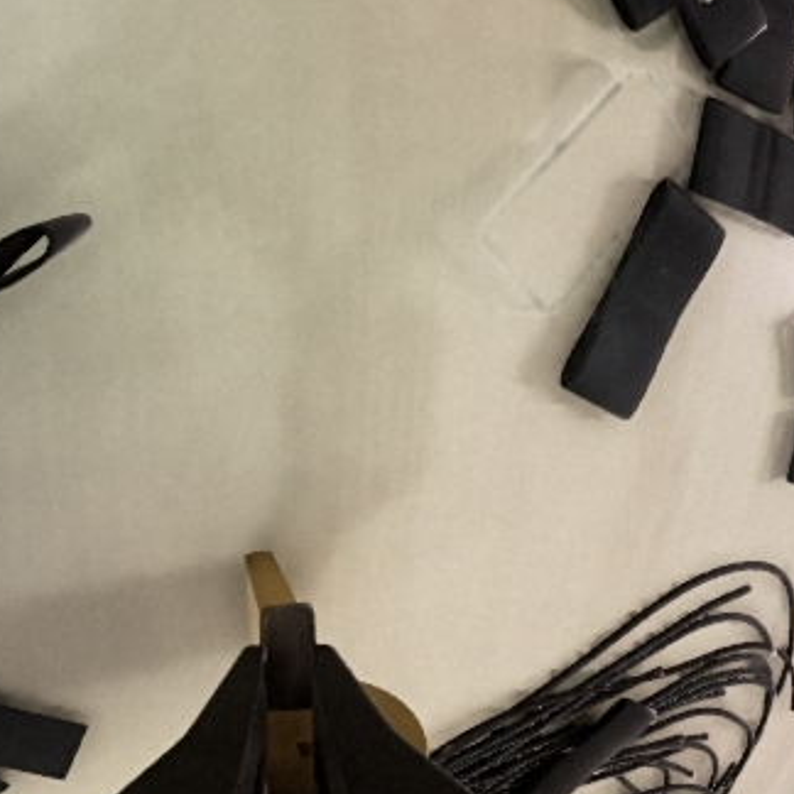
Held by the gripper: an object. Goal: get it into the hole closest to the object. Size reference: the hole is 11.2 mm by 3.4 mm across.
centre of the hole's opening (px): (330, 744)
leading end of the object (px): (289, 707)
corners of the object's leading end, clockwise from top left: (261, 706), (317, 703), (317, 709), (261, 711)
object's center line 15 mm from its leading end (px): (286, 633)
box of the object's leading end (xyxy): [261, 703, 317, 711]
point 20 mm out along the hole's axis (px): (333, 660)
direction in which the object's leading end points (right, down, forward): [0.04, 0.92, 0.38]
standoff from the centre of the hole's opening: 7.5 mm
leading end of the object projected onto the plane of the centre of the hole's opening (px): (290, 736)
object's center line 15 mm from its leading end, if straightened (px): (287, 641)
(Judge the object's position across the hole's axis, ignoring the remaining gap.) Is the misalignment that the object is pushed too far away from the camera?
Yes
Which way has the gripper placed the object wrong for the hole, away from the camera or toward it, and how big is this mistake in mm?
Away from the camera, 1.7 mm.
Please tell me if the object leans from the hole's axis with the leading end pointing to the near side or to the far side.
near side
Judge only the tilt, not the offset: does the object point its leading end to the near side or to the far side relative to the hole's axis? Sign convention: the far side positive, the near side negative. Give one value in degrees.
-7
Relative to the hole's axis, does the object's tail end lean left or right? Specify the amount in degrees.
left, 1°
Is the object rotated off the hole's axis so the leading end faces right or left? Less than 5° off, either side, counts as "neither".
neither
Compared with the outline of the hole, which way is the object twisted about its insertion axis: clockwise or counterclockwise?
It's twisted clockwise.
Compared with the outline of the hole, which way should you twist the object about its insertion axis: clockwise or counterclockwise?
Twist it counterclockwise.
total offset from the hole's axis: 7.2 mm
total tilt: 7°
